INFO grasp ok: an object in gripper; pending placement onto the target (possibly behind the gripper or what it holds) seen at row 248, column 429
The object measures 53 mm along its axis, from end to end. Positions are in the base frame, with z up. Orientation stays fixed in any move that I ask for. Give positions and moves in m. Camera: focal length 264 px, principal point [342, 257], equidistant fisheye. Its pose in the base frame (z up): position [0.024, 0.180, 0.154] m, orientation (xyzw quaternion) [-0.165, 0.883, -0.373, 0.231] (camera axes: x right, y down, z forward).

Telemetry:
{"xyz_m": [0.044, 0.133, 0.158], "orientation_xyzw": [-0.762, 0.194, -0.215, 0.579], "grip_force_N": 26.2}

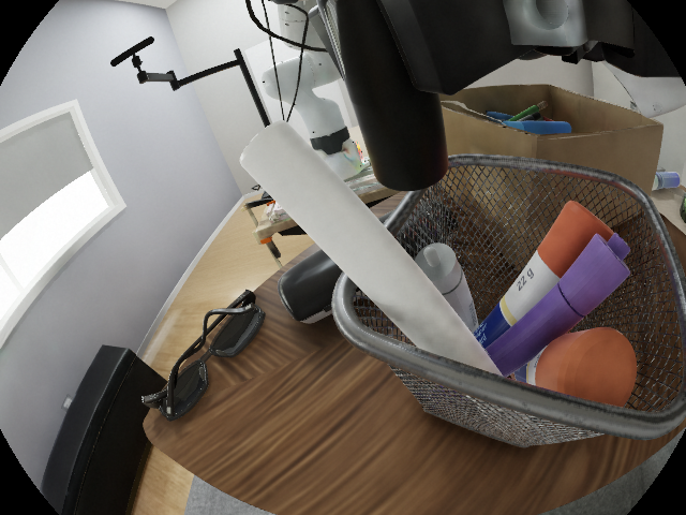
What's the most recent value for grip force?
26.2 N
